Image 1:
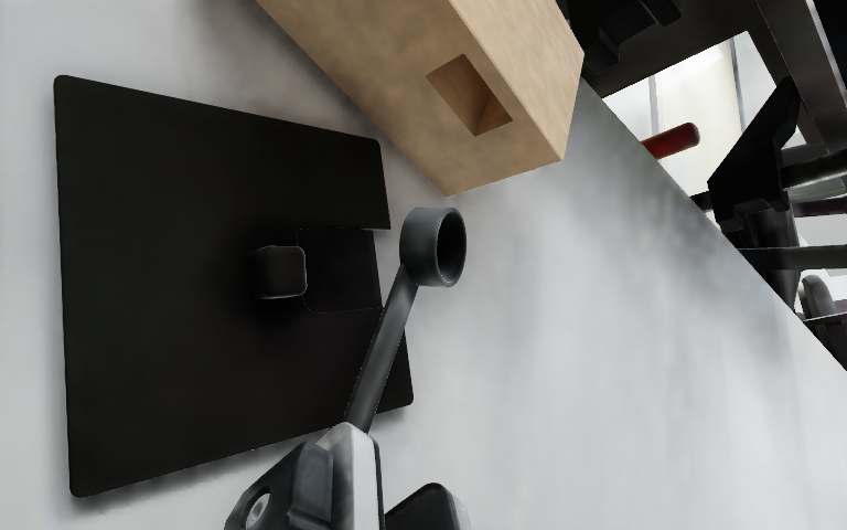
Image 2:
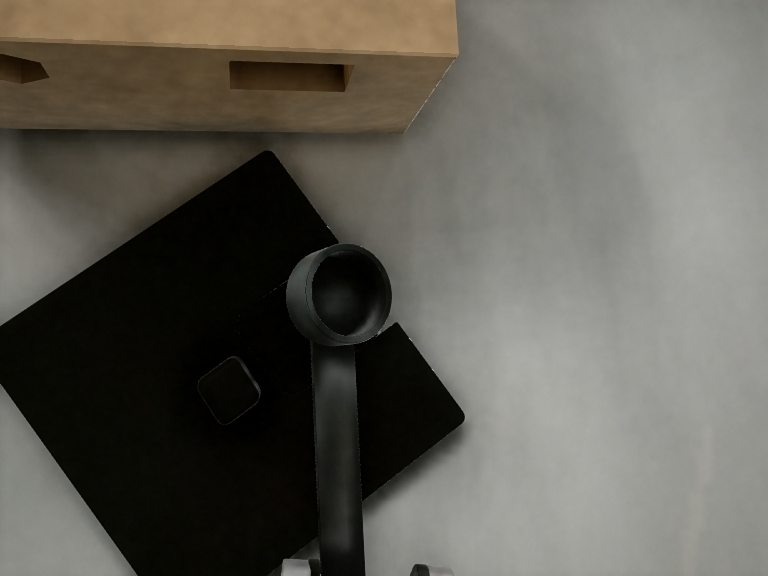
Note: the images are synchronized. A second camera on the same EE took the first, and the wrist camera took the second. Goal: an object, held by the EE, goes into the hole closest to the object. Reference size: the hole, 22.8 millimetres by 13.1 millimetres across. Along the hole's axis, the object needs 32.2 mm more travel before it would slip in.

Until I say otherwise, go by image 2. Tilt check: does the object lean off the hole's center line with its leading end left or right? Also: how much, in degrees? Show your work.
Leading end at [336, 246]
50 mm back along its center line: [352, 513]
If it were straight, that would be at [349, 514]
The difference has a component of 2.5 px right
At about 5.43 px/mm, that's 2.5 / 5.43 = 0.5 mm
Its back end leans asin(0.5 / 50) = 1° that way, so its leading end points left
Final answer: 1° left
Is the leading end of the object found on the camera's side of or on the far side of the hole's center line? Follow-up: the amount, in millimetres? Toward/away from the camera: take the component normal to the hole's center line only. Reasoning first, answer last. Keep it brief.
Image 2: leading end at [336, 246], hole at [290, 77]
Image 1: leading end at [445, 214], hole at [469, 98]
Let g be the gap along the axis, d the offset away from image 2's camera, and s the offset to the right in image 2
s ≈ 7.4 mm
In image 2 it looks 31.3 mm out along the axis: 0.92 g + 0.39 d - 0.01 s = 31.3
In image 1 it looks 4.2 mm across the axis (right is positive): -0.51 d + 0.86 s = 4.2
Solving: g = 32.3 mm, d = 4.2 mm
Final answer: 4.2 mm to the far side
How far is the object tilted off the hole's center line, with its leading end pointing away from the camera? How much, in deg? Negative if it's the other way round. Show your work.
Leading end at [336, 246]
50 mm back along its center line: [352, 513]
If it were straight, that would be at [349, 514]
The difference has a component of 0.3 px away from the camera
At about 1.08 px/mm, that's 0.3 / 1.08 = 0.3 mm
Its back end leans asin(0.3 / 50) = 0° that way
Final answer: 0
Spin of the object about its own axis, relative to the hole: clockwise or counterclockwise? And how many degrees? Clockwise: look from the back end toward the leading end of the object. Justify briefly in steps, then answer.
Across its leading end, its midline runs from [313, 245] to [359, 247]
Matched to the hole, that would run from [311, 247] to [362, 245]
So it's rolled about 20° clockwise
Final answer: 20° clockwise
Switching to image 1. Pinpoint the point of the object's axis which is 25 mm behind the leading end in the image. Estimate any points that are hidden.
[415, 304]
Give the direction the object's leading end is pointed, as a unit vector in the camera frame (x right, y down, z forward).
[0.28, -0.83, 0.47]
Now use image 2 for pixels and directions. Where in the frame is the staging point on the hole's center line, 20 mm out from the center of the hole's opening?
[294, 179]
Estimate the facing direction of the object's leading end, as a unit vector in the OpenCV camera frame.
[-0.06, -0.99, 0.10]
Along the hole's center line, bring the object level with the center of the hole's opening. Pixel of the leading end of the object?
[329, 85]
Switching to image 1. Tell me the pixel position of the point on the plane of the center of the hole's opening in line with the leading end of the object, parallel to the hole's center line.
[476, 124]
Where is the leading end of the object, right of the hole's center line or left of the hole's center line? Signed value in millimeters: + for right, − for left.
4.0
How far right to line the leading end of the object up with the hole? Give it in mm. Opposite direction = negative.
-4.0
